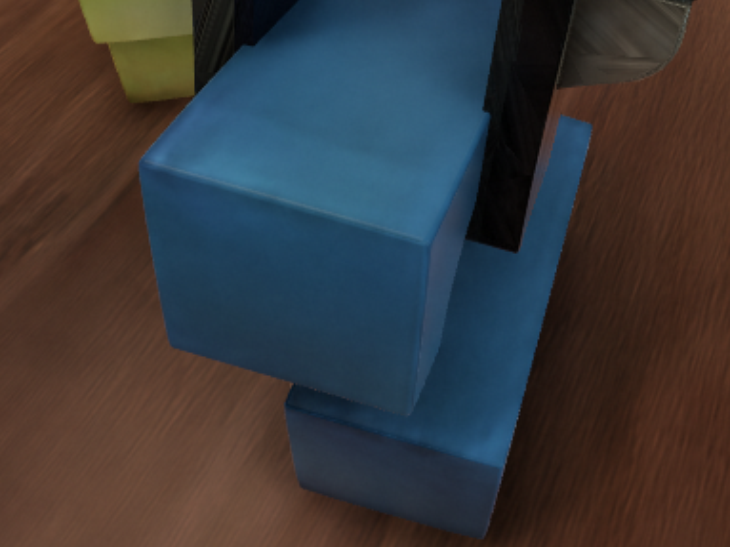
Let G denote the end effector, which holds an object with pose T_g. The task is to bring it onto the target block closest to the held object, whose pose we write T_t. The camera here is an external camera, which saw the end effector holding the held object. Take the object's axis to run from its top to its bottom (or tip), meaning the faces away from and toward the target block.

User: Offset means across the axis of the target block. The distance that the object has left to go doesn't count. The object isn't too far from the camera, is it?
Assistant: Yes, it is.
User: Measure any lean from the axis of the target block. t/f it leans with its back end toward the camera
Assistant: false
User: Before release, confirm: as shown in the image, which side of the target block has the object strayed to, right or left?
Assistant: Left
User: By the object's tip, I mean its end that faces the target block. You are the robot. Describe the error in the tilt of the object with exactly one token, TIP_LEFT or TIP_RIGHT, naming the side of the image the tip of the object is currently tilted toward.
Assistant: TIP_LEFT
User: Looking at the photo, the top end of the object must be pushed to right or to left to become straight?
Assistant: left
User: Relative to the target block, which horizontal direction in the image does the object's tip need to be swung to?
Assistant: Right
